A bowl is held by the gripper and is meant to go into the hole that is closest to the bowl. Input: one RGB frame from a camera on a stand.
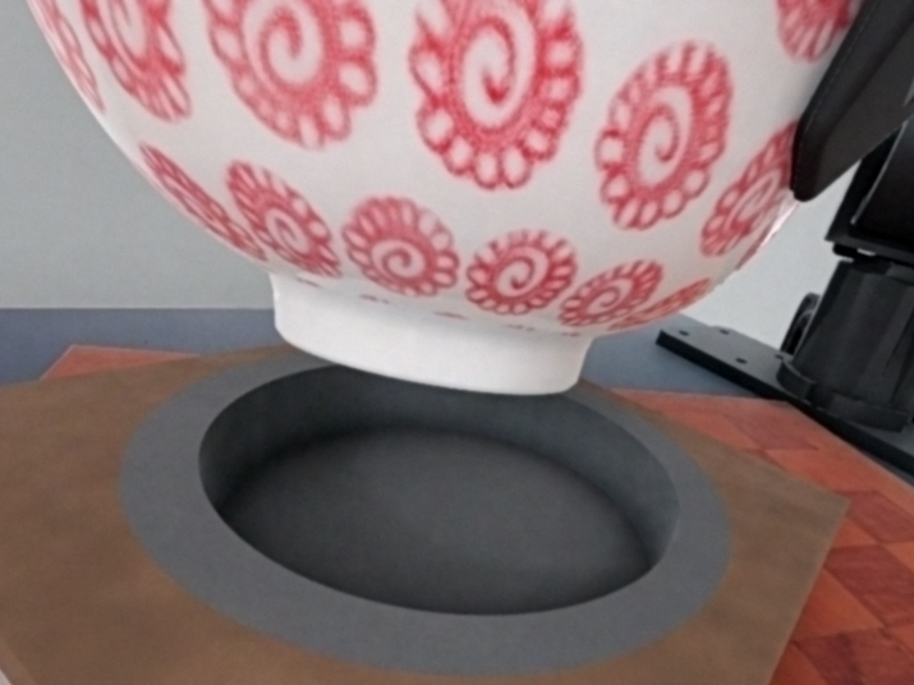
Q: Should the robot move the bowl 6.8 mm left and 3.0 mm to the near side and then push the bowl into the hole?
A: No. That move goes the wrong way. Swing the bowl's rear end 11° to the near side, pivoting on its bottom. Move the bowl 6.8 mm right and 3.0 mm to the near side. Then push it straight in.
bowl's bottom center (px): (435, 354)
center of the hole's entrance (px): (461, 450)
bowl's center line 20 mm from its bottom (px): (452, 231)
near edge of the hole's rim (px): (449, 613)
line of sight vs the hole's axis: 61°
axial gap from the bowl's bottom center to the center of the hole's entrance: 16.4 mm
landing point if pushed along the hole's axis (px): (425, 437)
